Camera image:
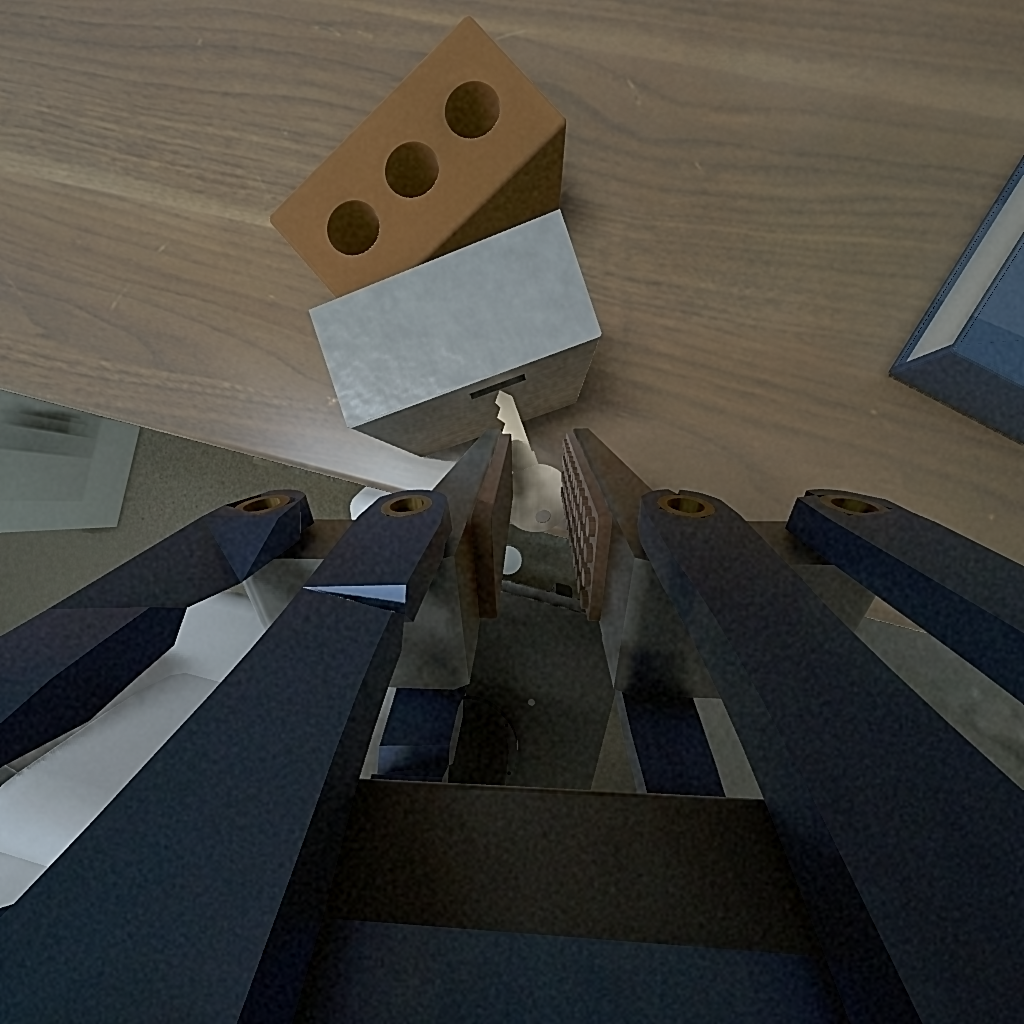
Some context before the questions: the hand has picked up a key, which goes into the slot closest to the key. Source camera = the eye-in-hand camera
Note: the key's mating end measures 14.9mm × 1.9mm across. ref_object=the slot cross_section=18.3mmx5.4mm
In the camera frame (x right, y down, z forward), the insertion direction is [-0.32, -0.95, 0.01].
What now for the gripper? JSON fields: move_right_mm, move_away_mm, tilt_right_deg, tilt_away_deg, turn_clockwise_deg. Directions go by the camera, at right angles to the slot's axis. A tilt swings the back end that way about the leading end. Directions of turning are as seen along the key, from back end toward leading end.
{"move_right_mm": -0.4, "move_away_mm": 0.0, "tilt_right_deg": 0, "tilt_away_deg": -2, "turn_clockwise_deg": -1}
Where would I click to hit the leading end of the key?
(500, 391)
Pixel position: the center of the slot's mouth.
(497, 386)
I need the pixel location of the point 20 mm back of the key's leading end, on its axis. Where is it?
(520, 452)
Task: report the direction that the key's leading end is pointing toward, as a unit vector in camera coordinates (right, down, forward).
[-0.32, -0.95, -0.02]
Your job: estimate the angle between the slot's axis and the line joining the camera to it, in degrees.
70 degrees
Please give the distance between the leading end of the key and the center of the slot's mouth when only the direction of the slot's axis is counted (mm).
2 mm
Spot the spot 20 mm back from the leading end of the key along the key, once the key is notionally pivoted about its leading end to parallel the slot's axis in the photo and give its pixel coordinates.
(520, 452)
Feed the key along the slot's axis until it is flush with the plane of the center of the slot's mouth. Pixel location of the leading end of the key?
(498, 386)
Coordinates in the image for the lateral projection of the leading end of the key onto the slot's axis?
(499, 391)
